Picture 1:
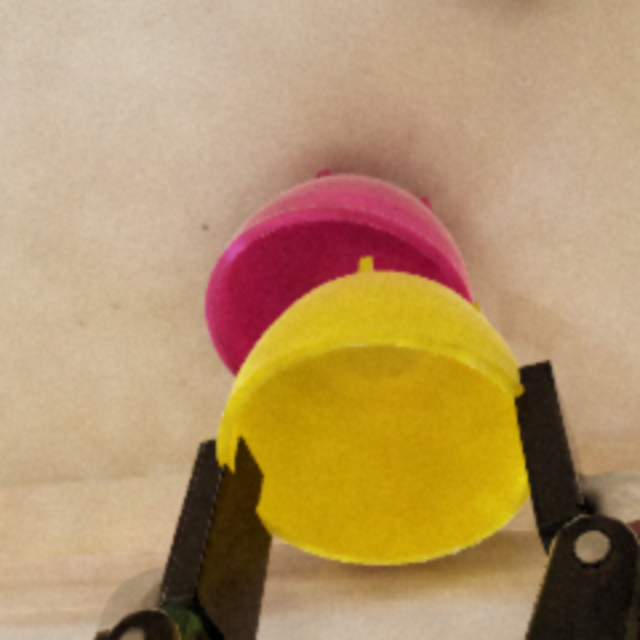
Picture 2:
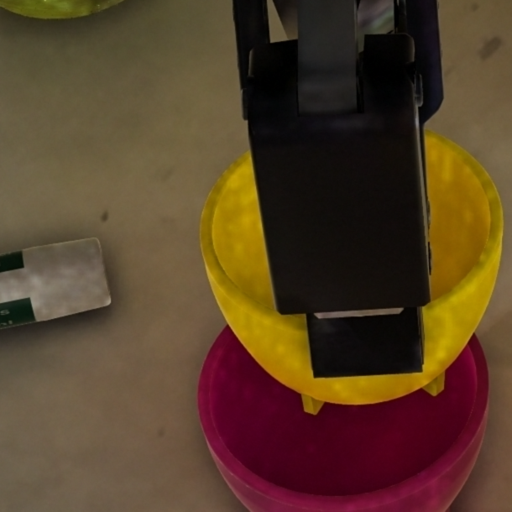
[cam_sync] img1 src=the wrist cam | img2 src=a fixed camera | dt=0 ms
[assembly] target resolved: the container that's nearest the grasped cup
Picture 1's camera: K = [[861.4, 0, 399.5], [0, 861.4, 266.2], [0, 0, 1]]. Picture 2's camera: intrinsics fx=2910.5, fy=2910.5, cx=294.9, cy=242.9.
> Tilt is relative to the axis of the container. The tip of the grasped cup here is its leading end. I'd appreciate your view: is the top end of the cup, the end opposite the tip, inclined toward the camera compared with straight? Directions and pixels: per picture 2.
No
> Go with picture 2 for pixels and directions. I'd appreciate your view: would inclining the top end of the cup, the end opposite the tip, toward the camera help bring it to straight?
Yes
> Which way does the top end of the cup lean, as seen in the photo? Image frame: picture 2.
Right
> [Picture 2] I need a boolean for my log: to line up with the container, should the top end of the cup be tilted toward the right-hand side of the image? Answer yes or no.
no
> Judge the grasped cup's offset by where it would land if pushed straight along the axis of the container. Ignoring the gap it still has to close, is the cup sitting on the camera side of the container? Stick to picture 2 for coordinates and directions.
No
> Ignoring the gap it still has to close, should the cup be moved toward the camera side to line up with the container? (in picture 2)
Yes
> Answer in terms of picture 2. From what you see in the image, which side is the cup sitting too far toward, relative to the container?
The right
